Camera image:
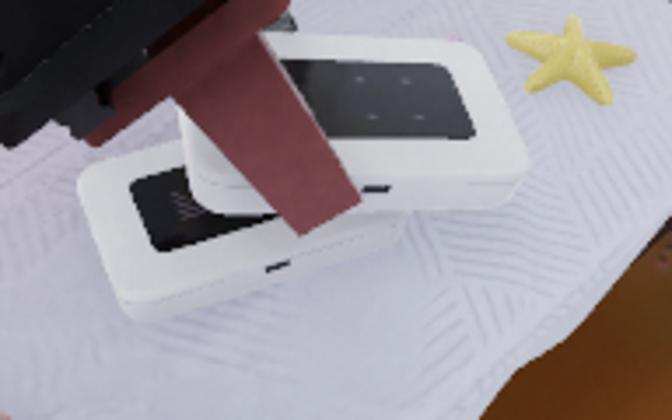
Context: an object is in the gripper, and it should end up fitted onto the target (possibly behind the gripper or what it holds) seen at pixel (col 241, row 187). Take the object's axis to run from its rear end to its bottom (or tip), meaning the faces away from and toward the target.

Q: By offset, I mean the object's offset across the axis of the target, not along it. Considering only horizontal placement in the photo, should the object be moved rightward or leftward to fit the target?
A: It should be moved leftward.
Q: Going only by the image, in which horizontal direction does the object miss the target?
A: Rightward
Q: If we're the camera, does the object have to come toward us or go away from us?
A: toward us
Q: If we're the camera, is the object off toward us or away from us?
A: away from us
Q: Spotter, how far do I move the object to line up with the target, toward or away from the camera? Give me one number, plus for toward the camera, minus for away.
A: +6.1 mm
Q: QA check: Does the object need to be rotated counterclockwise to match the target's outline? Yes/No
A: Yes
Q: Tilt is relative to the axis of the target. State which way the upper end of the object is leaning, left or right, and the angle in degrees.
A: Right, 9 degrees
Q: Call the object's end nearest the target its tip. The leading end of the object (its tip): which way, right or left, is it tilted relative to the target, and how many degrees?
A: Left, 9°
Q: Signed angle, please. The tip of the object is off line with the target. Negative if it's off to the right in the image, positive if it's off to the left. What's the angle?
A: 9°
